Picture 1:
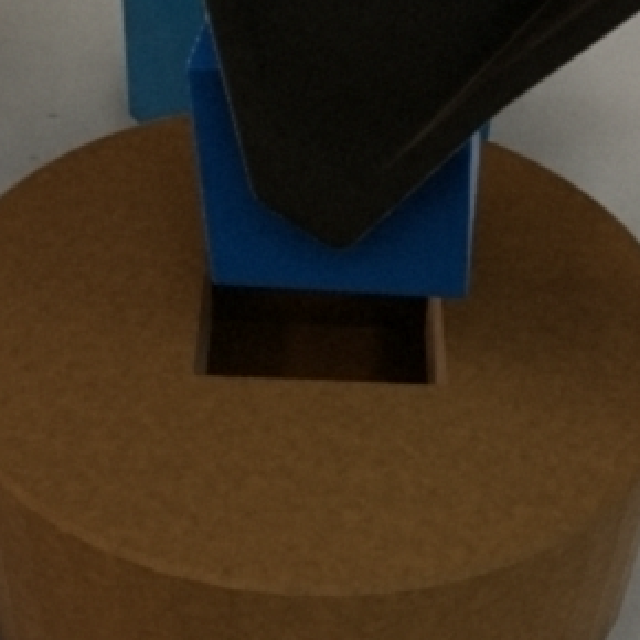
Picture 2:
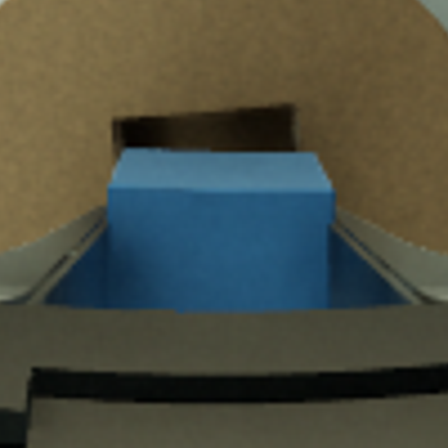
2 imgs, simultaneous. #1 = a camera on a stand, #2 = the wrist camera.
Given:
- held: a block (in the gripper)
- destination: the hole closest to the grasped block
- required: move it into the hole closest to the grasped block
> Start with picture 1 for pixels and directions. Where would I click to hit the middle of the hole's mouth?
(322, 300)

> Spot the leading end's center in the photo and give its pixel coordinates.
(353, 219)

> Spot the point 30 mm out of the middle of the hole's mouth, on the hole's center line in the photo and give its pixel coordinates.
(333, 96)

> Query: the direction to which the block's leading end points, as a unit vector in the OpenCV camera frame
[-0.04, 0.73, 0.68]

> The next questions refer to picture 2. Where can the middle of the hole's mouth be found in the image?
(212, 197)

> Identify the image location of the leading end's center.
(217, 239)

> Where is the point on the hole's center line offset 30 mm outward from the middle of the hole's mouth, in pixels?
(214, 259)

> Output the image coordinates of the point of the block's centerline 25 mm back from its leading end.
(218, 285)

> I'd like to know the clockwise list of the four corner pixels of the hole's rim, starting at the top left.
(110, 118), (296, 103), (312, 268), (129, 284)

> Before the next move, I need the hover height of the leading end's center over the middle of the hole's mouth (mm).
12.7 mm

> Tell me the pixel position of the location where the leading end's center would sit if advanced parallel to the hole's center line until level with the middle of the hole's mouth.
(216, 214)

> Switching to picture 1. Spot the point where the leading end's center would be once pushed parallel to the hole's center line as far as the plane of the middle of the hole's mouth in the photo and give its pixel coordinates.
(347, 299)

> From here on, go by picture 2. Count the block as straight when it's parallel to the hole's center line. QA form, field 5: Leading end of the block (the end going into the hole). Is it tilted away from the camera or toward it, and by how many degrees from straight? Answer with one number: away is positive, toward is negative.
5°

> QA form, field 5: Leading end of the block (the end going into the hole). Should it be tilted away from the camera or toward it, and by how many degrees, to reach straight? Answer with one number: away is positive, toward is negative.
-5°

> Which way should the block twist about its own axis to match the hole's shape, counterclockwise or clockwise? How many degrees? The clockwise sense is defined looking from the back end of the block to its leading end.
counterclockwise, 7°

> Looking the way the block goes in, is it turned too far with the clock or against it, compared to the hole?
With it

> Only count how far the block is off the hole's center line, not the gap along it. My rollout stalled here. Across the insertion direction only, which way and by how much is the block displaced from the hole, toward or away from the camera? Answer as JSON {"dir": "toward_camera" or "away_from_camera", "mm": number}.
{"dir": "away_from_camera", "mm": 3.2}

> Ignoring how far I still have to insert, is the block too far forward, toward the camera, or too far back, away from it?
It's too far back.
